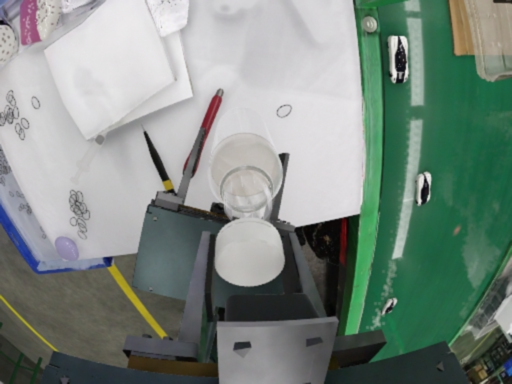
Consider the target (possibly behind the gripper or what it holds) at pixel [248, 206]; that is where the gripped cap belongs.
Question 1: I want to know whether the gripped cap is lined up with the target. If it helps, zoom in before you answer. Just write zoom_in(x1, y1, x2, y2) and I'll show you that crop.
zoom_in(170, 150, 320, 300)
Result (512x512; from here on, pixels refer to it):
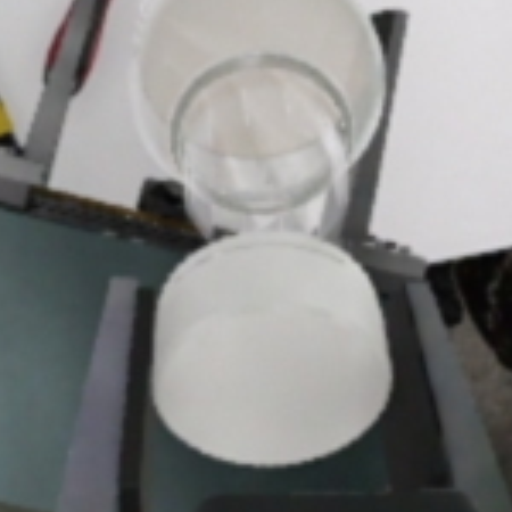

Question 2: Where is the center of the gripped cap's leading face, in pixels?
(267, 317)

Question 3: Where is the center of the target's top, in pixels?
(266, 192)

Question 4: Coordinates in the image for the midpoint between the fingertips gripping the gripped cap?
(268, 338)

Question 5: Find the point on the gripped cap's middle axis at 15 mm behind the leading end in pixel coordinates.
(271, 380)

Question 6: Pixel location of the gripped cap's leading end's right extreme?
(377, 308)

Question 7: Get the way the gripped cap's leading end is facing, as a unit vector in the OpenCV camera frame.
[-0.06, -0.52, 0.85]

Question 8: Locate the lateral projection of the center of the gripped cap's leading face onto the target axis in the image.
(275, 292)

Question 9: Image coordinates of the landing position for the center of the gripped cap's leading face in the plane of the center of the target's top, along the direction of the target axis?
(259, 216)

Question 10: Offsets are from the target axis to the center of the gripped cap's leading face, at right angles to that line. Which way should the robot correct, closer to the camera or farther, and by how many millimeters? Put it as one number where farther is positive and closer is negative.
-5.5 mm

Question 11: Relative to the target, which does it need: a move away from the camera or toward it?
toward

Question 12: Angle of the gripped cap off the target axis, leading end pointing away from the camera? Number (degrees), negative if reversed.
-2

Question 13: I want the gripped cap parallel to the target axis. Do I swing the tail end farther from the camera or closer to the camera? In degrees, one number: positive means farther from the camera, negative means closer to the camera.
-2

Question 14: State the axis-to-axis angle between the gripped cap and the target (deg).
2°
